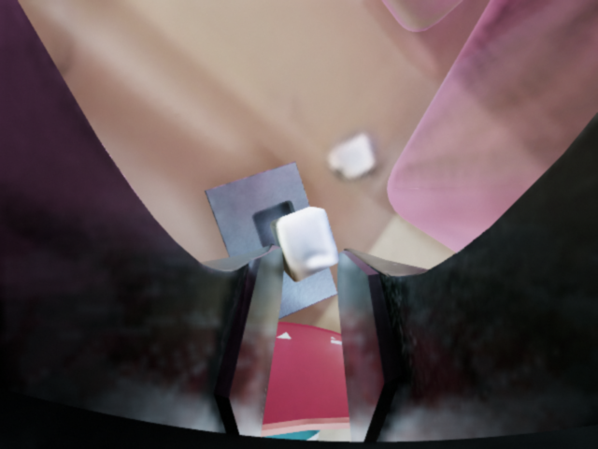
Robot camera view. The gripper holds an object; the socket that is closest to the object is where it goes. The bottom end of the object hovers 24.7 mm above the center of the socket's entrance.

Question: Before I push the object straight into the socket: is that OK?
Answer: No. Move the object 3.4 mm left and 1.7 mm up in the image. Then guide it straight in.

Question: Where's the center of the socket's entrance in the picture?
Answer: (279, 229)

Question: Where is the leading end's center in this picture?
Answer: (299, 239)

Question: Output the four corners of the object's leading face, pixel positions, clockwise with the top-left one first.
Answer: (267, 221), (313, 205), (329, 257), (285, 274)

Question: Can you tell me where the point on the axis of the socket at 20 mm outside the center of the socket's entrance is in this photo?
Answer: (288, 234)

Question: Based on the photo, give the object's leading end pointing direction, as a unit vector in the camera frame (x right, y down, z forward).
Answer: [-0.25, -0.08, 0.97]

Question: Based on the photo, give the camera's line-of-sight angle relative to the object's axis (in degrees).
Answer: 16.3

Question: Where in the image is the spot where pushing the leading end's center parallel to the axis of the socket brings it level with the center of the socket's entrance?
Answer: (286, 233)
